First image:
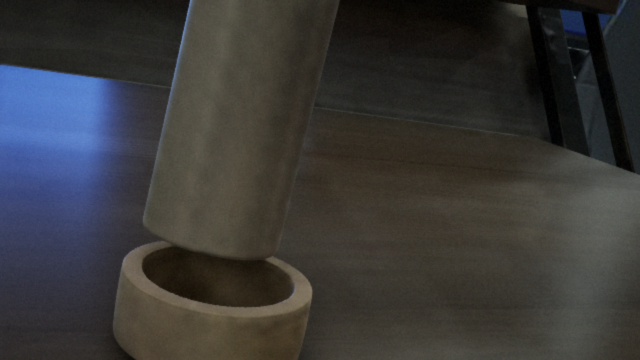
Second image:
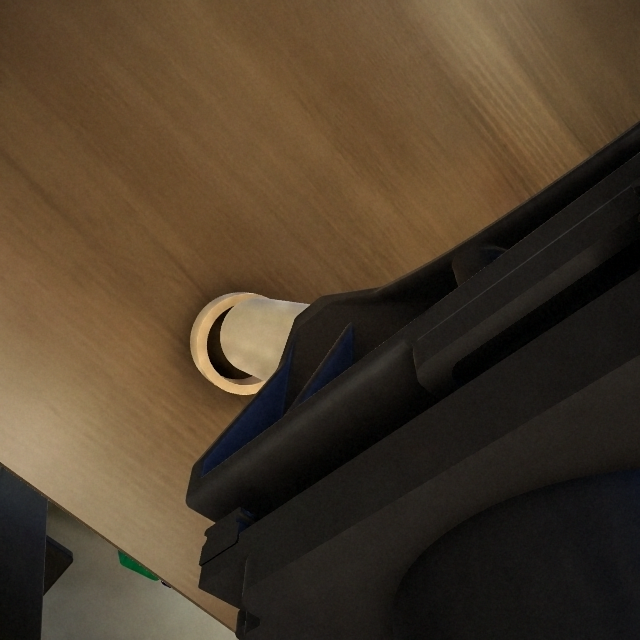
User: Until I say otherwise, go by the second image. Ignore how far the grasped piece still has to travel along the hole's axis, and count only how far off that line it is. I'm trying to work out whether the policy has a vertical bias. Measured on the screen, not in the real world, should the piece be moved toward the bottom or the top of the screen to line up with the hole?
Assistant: Bottom
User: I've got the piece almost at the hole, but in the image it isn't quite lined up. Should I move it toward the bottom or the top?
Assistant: bottom
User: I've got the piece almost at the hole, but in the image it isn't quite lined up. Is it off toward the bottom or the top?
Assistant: top
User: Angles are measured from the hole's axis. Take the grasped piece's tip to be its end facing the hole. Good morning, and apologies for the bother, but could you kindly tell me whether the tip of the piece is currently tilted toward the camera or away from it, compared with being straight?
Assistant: Toward
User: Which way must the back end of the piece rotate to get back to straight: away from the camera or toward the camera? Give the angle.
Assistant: Toward the camera, 5°
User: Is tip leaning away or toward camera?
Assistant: toward
